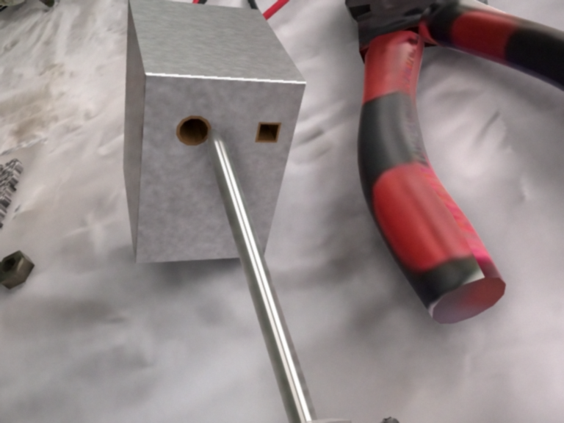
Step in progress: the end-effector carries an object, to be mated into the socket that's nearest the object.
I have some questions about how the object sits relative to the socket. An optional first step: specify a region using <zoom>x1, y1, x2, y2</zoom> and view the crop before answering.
<zoom>140, 90, 280, 230</zoom>
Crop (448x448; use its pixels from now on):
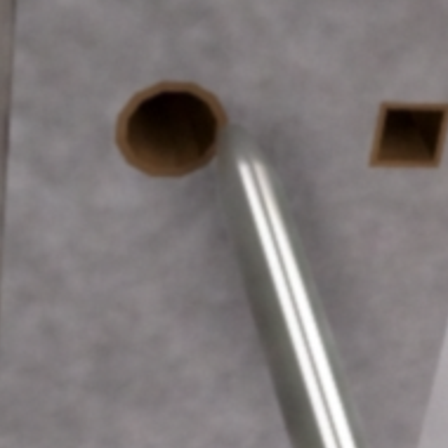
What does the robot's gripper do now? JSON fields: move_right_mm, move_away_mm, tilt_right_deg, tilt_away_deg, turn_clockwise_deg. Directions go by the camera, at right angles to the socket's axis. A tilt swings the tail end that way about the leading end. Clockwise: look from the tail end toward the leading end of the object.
{"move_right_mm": -4.3, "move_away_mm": 0.0, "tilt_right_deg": 1, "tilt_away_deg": -10, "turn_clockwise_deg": 0}
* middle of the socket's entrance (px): (171, 130)
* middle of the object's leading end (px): (231, 134)
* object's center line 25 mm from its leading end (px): (308, 378)
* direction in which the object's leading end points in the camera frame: [-0.28, -0.75, 0.59]
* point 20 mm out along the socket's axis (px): (218, 282)
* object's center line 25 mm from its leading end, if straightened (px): (301, 334)
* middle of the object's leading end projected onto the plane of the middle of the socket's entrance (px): (224, 114)
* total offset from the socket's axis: 4.3 mm
